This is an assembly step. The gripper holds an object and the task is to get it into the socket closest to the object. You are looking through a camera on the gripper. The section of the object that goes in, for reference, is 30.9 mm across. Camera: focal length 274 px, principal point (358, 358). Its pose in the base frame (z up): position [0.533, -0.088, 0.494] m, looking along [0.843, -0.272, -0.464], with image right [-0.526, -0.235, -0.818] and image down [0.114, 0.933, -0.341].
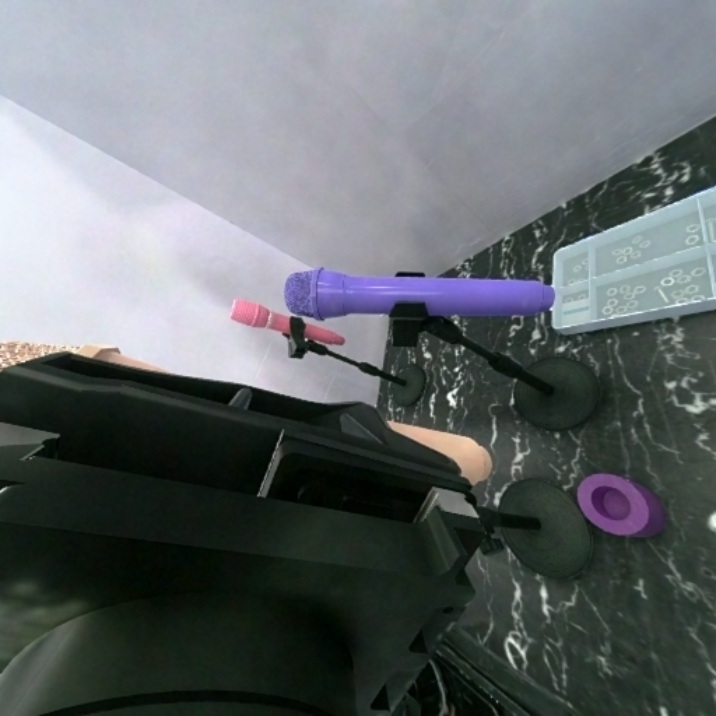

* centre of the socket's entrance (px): (609, 502)
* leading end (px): (478, 462)
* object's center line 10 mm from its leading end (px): (467, 461)
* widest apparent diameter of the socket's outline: 43 px
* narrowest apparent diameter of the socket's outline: 31 px
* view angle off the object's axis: 41.4 degrees
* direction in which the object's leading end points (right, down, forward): [0.89, 0.24, 0.38]

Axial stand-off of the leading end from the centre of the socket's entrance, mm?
Unclear at this size: roughly 189 to 231 mm. A closer look would settle it.
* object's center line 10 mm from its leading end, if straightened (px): (468, 460)
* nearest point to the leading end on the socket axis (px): (477, 470)
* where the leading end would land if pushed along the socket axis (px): (609, 497)

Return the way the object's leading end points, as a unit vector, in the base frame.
[-0.12, -0.09, -0.99]

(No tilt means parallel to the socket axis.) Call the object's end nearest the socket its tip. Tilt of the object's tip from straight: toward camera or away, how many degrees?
Toward, 6.8°

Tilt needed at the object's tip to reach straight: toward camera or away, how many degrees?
Away, 6.8°

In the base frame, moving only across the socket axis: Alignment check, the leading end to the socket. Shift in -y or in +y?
+y

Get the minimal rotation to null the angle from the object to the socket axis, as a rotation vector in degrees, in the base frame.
[5, -7, 0]
